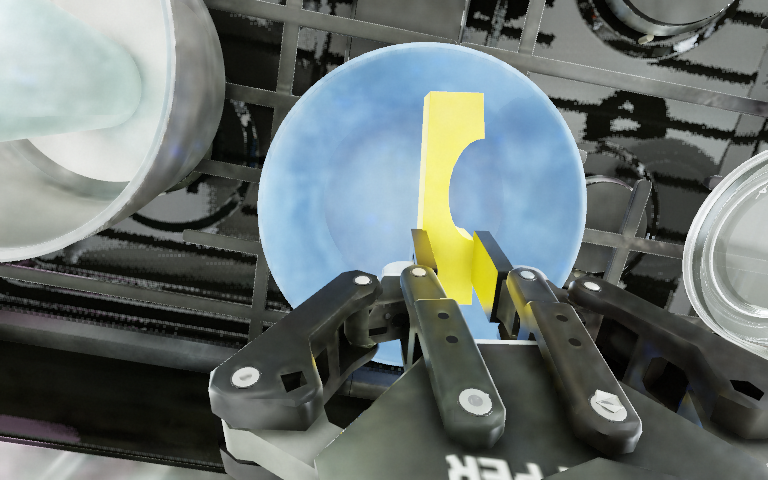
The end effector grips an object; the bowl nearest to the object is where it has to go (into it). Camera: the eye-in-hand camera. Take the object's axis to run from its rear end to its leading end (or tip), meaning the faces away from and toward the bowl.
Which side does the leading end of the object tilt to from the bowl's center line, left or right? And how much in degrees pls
0 degrees
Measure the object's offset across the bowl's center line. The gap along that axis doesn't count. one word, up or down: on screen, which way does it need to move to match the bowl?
down
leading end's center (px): (443, 197)
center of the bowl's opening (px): (421, 220)
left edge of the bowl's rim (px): (262, 220)
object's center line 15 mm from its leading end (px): (448, 201)
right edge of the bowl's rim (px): (581, 220)
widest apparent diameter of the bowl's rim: 322 px
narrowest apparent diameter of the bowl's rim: 313 px
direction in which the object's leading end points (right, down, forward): [0.00, -0.24, 0.97]
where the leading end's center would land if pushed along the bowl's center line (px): (440, 194)
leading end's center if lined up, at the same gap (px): (423, 224)
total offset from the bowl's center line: 16.2 mm
